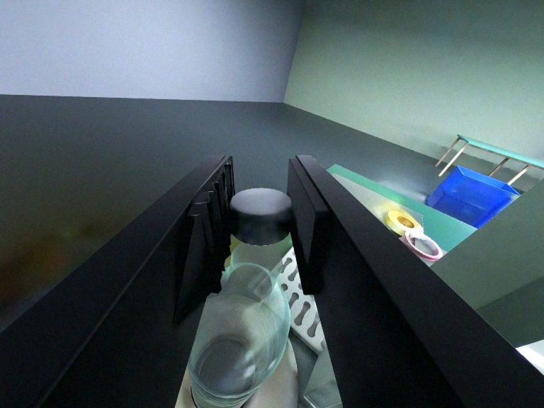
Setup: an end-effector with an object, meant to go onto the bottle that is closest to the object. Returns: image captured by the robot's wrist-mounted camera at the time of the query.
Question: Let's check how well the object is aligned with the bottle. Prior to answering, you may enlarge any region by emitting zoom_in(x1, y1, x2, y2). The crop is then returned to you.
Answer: zoom_in(180, 180, 320, 320)
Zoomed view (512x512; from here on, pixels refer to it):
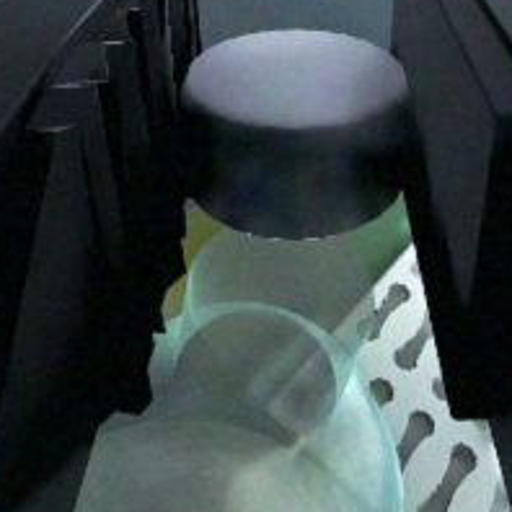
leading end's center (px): (296, 177)
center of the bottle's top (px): (283, 289)
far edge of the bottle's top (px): (301, 220)
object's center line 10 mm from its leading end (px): (296, 101)
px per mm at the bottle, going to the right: 8.7
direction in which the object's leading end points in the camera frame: [-0.02, 0.89, 0.45]
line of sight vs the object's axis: 56°
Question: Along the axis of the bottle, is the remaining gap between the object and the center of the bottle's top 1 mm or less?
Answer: no
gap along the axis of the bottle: 9.6 mm
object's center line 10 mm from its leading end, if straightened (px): (314, 112)
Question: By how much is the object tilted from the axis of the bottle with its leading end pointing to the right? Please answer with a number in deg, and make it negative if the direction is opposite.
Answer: 13
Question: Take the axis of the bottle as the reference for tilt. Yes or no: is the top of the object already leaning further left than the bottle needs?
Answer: yes
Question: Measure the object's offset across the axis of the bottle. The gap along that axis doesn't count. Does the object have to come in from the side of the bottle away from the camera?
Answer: Yes
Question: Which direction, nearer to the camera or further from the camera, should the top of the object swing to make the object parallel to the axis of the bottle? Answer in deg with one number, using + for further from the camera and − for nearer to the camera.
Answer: -9
